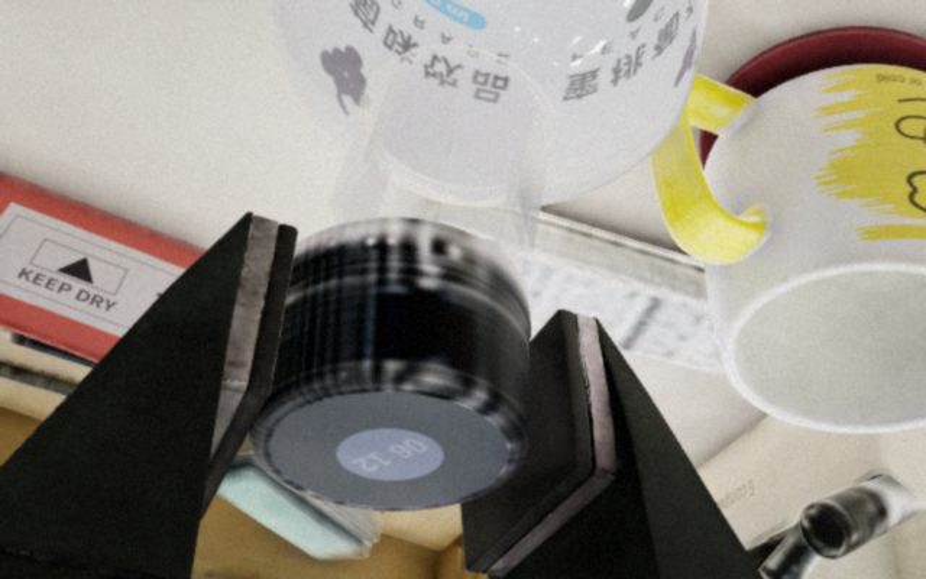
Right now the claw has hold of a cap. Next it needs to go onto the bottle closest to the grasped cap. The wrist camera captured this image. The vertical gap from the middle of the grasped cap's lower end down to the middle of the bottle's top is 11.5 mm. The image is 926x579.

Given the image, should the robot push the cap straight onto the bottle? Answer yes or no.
No. Tilt the cap's back end 10.4° left, pivoting on its leading end. Move the cap 1 mm right and 2 mm toward the camera. Then push it straight on.
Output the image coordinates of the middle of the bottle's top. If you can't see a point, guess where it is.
[429, 228]
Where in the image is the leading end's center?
[396, 304]
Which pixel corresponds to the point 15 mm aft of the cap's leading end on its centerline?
[391, 412]
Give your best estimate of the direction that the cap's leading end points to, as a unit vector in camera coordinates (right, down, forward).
[-0.01, -0.78, 0.62]
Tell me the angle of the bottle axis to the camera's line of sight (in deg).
47.9°
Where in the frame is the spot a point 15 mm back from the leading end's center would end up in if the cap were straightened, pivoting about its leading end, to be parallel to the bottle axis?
[366, 409]
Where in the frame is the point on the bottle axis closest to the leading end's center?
[410, 298]
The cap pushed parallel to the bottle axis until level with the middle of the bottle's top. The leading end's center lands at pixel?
[416, 235]
